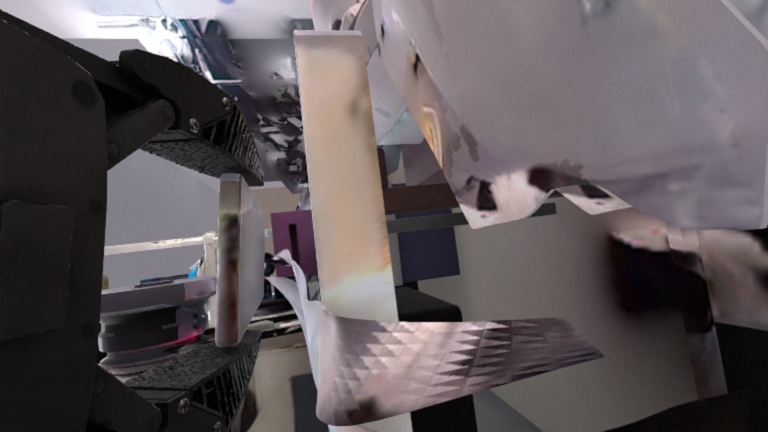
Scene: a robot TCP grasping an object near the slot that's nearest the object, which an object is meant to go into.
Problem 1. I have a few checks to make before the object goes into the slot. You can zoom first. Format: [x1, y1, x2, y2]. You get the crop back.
[100, 140, 320, 360]
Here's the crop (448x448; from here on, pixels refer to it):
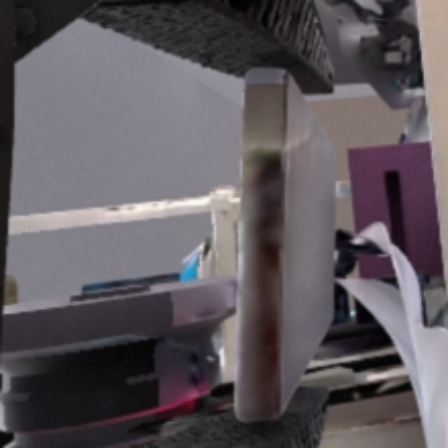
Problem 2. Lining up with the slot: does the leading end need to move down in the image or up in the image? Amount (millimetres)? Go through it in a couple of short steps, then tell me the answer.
Leading end at (324, 234), slot at (396, 224)
Gap along the axis ≈ 194.3 mm
Pushed straight in, it lands at (368, 233)
Its miss has a component of 9.5 px down in the image
Scale that way ≈ 1.41 px/mm
Offset = 9.5 / 1.41 = 6.7 mm
Final answer: 6.7 mm up
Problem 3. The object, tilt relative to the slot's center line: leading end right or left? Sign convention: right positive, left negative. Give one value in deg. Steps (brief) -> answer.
Leading end at (324, 234)
50 mm back along its center line: (313, 235)
If it were straight, that would be at (303, 235)
The difference has a component of 10.8 px right
At about 2.83 px/mm, that's 10.8 / 2.83 = 3.8 mm
Its rear end leans asin(3.8 / 50) = 4° that way, so its leading end points left
Final answer: -4
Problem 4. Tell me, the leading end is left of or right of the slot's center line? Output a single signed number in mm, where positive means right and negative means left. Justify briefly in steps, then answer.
Leading end at (324, 234), slot at (396, 224)
Gap along the axis ≈ 194.3 mm
Pushed straight in, it lands at (368, 233)
Its miss has a component of 27.7 px left
Scale that way ≈ 1.45 px/mm
Offset = 27.7 / 1.45 = 19.1 mm
Final answer: -19.1
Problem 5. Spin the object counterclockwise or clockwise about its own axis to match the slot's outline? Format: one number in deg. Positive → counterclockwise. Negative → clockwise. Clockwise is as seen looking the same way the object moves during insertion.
6
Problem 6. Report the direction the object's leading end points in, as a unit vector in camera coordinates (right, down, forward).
[-0.27, 0.10, 0.96]
